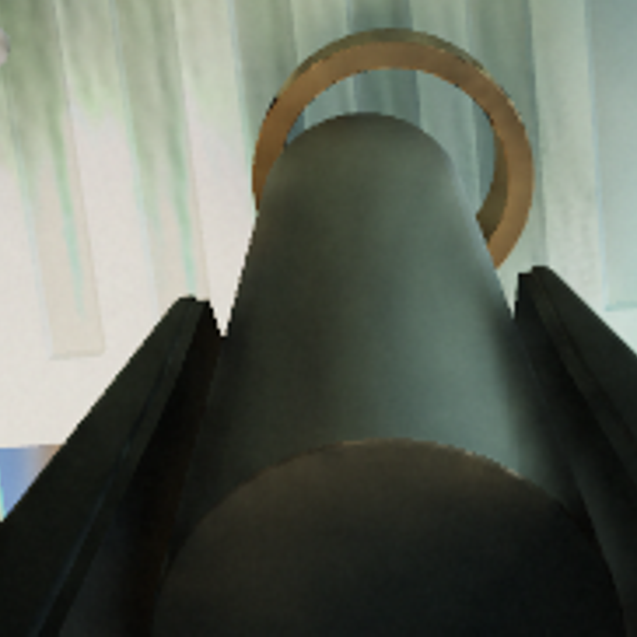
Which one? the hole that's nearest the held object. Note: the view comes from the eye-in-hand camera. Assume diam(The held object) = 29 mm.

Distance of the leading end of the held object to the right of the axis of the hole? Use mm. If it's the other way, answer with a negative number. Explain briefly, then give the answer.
Leading end at (363, 211), hole at (392, 181)
Gap along the axis ≈ 1.9 mm
Pushed straight in, it lands at (363, 207)
Its miss has a component of 30.8 px left
Scale that way ≈ 6.99 px/mm
Offset = 30.8 / 6.99 = 4.4 mm
Answer: -4.4
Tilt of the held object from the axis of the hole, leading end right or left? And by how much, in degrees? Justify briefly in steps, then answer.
Leading end at (363, 211)
50 mm back along its center line: (371, 371)
If it were straight, that would be at (365, 366)
The difference has a component of 6.4 px right
At about 10.44 px/mm, that's 6.4 / 10.44 = 0.6 mm
Its tail end leans asin(0.6 / 50) = 1° that way, so its leading end points left
Answer: 1° left
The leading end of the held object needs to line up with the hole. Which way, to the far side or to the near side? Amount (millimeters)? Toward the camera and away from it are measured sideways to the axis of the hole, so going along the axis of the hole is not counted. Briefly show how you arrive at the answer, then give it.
Leading end at (363, 211), hole at (392, 181)
Gap along the axis ≈ 1.9 mm
Pushed straight in, it lands at (363, 207)
Its miss has a component of 24.6 px to the far side
Scale that way ≈ 6.75 px/mm
Offset = 24.6 / 6.75 = 3.6 mm
Answer: 3.6 mm to the near side
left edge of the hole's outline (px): (278, 188)
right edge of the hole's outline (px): (508, 175)
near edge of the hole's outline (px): (386, 68)
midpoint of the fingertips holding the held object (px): (352, 307)
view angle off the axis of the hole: 16°
